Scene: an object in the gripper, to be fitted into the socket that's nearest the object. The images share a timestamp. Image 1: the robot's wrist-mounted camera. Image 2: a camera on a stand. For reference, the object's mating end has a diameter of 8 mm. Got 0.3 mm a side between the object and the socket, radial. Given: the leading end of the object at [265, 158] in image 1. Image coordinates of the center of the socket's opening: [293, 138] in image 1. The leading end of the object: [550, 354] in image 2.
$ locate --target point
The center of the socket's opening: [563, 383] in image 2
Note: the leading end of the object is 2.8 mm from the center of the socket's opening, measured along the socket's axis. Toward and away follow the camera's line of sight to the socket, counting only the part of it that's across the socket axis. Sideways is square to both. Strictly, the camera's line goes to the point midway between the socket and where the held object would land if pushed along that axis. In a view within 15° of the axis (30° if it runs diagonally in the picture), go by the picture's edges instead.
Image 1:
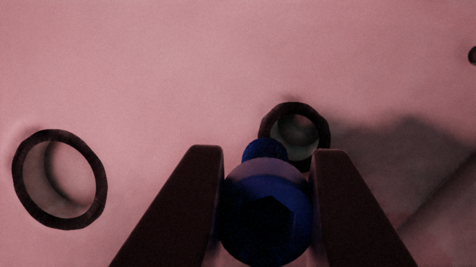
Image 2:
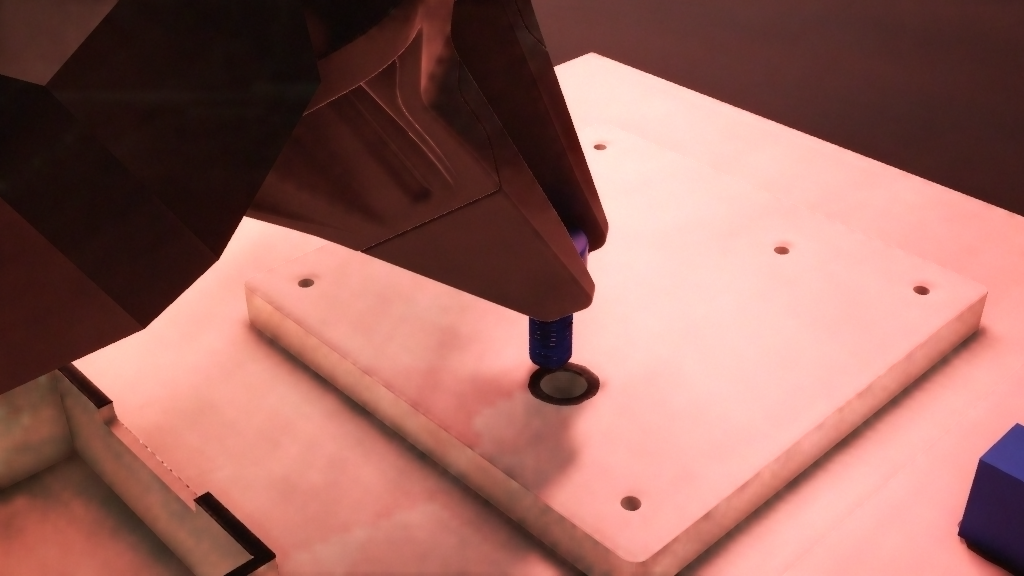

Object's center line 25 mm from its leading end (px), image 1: [265, 214]
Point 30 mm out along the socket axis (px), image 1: [265, 200]
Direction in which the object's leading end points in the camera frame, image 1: [0.05, -0.24, 0.97]
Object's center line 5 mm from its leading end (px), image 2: [550, 335]
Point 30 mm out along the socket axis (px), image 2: [567, 244]
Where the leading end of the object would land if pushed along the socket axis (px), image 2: [550, 366]
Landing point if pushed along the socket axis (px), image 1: [267, 153]
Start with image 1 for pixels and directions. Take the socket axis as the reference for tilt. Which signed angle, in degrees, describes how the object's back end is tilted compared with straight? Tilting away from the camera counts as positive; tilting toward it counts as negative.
-5°
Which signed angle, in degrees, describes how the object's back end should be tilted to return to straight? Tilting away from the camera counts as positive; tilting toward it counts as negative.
+5°
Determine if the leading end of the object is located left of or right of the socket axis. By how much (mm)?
Left, 3 mm
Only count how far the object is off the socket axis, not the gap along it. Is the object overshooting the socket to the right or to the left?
left
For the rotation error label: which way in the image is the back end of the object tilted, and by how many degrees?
Right, 9°
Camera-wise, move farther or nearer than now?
Nearer
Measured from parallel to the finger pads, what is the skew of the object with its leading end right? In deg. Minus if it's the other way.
0
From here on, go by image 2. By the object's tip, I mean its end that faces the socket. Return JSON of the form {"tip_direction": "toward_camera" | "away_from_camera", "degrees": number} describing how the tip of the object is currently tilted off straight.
{"tip_direction": "away_from_camera", "degrees": 10}
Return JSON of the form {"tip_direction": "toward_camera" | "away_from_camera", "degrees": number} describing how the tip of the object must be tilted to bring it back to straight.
{"tip_direction": "toward_camera", "degrees": 10}
